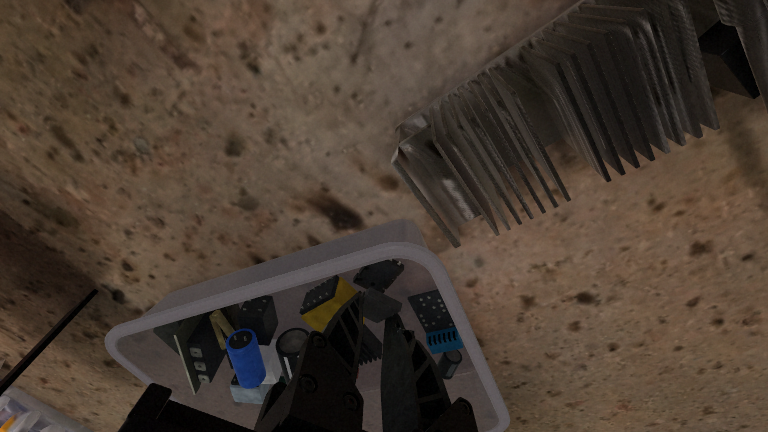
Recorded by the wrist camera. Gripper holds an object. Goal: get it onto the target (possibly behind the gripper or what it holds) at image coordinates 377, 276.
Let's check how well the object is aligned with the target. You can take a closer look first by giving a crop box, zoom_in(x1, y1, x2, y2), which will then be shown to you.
zoom_in(310, 220, 430, 340)
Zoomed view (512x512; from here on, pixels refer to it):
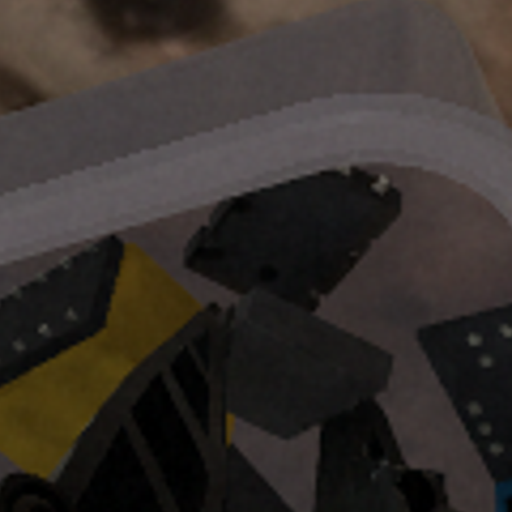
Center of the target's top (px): [289, 241]
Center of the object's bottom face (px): [278, 350]
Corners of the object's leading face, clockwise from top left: [170, 346], [256, 284], [395, 354], [297, 407]
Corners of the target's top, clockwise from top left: [275, 147], [403, 214], [301, 328], [180, 267]
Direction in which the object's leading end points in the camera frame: [0.25, -0.74, 0.62]
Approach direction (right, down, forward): [0.07, -0.54, 0.84]
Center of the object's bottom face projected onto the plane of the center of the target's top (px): [290, 250]
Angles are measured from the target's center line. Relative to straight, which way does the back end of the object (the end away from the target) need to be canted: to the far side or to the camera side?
Camera side
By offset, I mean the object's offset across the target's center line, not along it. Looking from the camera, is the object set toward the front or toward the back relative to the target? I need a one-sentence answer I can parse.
It is set toward the back.
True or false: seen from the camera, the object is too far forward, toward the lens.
False
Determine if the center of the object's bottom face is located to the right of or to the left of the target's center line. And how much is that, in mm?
0.3 mm right
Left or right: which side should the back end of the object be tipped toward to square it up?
Right
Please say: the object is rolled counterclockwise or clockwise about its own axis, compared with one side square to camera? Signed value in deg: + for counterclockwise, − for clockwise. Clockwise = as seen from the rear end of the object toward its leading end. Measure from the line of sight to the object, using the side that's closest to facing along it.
-21
